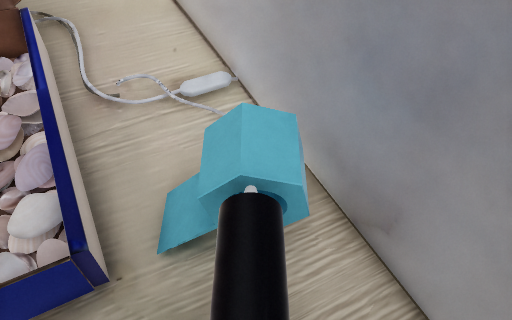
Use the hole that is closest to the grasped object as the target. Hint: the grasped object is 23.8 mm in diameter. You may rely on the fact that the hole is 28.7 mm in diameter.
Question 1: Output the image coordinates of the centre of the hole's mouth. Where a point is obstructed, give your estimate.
(255, 207)
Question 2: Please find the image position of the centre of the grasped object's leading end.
(250, 189)
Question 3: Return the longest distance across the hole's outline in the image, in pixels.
64
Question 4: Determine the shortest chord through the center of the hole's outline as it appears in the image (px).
33
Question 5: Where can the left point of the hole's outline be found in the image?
(223, 207)
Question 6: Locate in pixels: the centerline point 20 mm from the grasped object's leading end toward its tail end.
(250, 230)
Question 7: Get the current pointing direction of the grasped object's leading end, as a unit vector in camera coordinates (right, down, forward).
[0.00, -0.70, 0.72]
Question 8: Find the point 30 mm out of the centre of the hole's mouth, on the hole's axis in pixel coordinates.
(255, 273)
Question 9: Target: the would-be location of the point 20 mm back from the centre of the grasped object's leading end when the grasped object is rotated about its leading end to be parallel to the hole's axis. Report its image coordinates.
(250, 234)
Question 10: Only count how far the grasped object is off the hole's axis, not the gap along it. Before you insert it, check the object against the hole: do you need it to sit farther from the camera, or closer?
Farther
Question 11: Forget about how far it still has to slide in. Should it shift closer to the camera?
No
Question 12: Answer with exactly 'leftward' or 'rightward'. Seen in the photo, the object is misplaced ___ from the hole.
leftward
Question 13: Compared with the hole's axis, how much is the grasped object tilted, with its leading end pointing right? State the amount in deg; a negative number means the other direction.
0
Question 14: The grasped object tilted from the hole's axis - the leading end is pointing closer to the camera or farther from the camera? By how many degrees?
8° farther
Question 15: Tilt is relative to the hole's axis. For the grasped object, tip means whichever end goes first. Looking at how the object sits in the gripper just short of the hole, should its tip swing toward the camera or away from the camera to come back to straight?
Its tip should swing 8° toward the camera.
